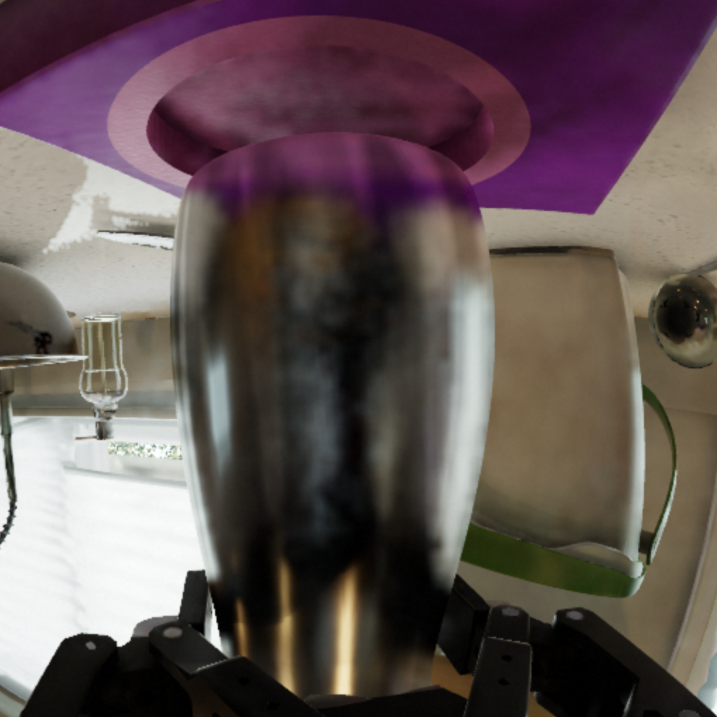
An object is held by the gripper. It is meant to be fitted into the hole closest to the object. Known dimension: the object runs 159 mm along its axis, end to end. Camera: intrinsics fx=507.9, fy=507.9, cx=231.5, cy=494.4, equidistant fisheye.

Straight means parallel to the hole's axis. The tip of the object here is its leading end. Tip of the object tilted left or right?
Left
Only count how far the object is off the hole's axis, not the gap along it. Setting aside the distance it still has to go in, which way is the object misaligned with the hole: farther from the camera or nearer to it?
Farther
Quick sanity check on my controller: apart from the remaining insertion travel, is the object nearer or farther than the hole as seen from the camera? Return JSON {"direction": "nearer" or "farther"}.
{"direction": "farther"}
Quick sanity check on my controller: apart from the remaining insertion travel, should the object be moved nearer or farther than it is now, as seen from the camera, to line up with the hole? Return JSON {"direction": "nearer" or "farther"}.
{"direction": "nearer"}
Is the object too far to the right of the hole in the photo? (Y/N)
Y
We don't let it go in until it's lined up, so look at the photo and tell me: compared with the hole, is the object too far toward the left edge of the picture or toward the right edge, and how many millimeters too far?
Toward the right edge, 0.8 mm
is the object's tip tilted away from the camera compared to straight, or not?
no
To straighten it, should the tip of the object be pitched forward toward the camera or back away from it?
The tip should be pitched back away from the camera.
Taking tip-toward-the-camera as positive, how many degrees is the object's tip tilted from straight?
2 degrees
